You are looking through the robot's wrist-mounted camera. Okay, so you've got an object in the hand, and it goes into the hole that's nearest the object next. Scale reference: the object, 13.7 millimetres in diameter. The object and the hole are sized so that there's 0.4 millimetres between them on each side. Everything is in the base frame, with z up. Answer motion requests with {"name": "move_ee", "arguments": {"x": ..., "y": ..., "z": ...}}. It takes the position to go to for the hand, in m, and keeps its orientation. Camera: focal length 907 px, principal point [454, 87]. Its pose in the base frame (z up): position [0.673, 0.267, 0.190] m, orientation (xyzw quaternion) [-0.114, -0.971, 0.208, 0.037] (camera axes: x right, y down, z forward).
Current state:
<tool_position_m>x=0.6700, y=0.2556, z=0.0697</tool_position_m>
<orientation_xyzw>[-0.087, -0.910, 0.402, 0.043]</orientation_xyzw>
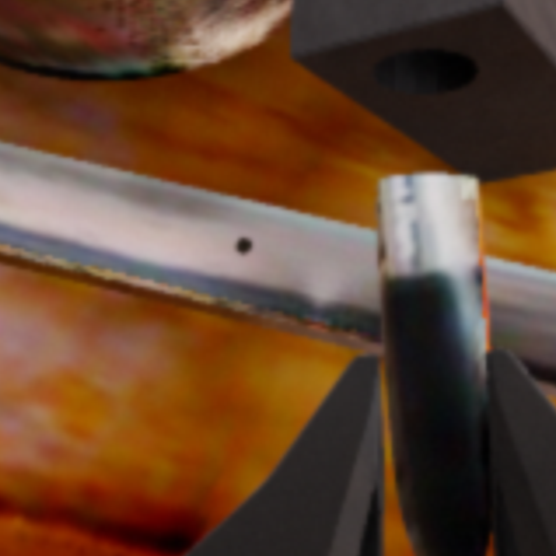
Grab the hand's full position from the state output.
x=0.6700, y=0.2556, z=0.0697
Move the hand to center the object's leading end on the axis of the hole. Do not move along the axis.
{"name": "move_ee", "arguments": {"x": 0.6699, "y": 0.2556, "z": 0.0722}}
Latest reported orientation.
[-0.087, -0.910, 0.402, 0.043]
